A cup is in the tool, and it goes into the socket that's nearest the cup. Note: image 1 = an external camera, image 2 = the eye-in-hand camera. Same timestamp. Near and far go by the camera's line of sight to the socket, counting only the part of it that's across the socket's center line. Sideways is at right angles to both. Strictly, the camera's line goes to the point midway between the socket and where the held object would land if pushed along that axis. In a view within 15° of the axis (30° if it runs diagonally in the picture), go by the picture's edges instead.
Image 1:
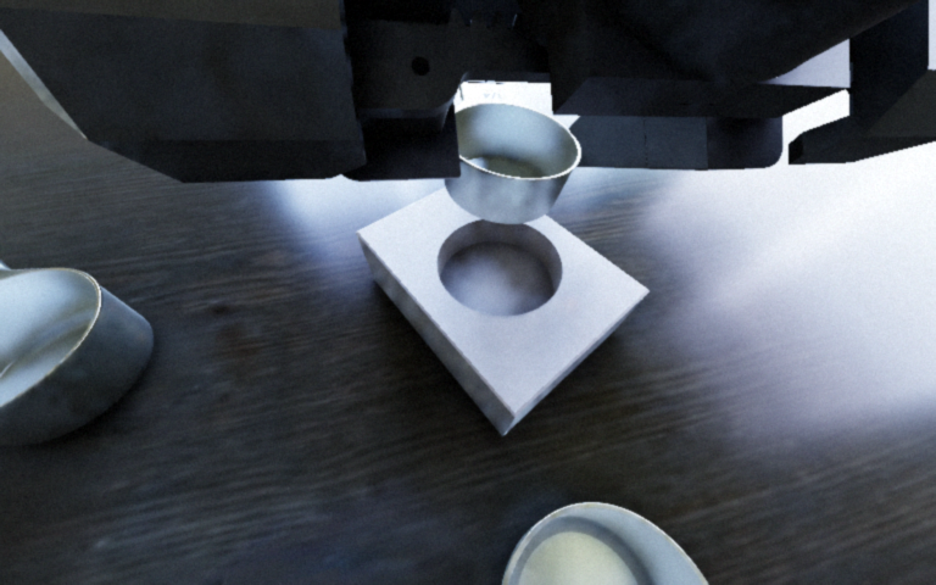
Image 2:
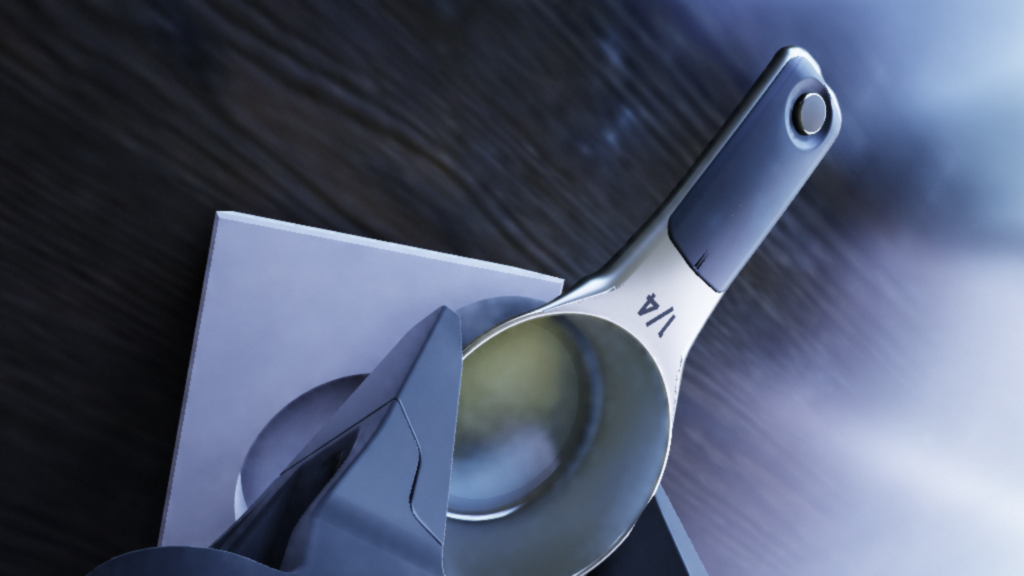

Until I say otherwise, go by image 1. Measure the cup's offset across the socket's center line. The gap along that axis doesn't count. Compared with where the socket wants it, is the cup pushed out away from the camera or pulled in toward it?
Pushed out
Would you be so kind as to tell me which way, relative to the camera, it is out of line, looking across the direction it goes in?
Away from the camera
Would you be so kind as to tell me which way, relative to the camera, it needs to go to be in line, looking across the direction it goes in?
Toward the camera
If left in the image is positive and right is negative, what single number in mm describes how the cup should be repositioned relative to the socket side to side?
-4.6 mm
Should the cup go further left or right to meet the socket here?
right
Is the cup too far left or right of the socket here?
left
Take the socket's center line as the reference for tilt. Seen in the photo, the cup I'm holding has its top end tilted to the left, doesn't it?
No
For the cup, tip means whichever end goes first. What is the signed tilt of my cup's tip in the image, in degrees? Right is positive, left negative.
-6°
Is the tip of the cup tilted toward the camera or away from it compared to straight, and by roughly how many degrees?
Toward the camera, 2°
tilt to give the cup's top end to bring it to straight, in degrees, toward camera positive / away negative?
+2°
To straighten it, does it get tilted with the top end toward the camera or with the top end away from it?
Top toward
